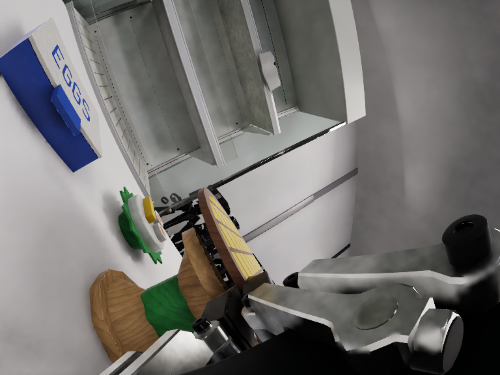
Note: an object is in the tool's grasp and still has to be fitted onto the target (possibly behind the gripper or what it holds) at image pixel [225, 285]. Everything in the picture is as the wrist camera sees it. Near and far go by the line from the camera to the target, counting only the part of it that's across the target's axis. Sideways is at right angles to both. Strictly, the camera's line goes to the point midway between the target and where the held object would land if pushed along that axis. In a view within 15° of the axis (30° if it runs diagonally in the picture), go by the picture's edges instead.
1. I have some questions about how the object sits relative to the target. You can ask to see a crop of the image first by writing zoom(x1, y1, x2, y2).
zoom(90, 65, 400, 375)
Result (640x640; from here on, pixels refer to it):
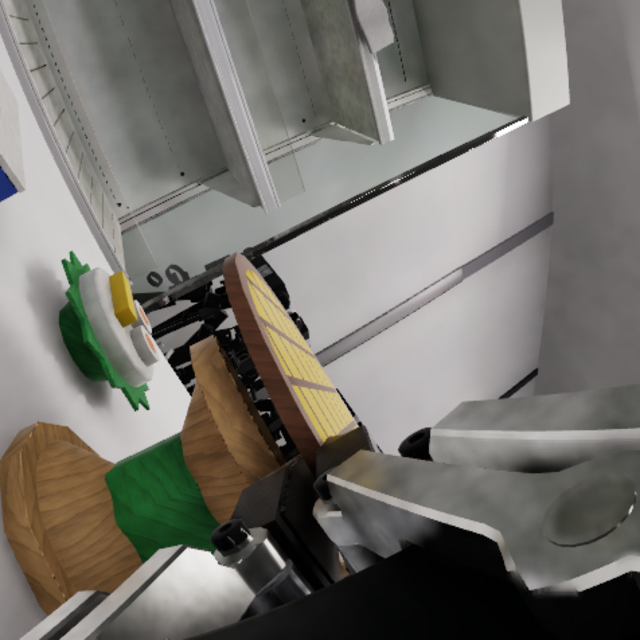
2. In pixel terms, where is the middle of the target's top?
[279, 455]
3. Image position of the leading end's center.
[335, 437]
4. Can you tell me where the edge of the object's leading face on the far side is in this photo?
[348, 427]
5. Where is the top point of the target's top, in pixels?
[218, 339]
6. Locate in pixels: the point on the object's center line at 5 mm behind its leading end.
[346, 430]
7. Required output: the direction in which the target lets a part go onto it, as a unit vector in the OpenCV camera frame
[-0.86, 0.43, -0.26]
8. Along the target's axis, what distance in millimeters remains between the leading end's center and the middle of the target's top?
22 mm
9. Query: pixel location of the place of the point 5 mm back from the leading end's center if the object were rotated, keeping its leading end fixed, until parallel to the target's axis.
[346, 430]
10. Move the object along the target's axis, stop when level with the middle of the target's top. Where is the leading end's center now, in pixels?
[286, 464]
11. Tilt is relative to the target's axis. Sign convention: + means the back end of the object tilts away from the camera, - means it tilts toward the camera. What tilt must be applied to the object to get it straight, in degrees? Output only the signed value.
+11
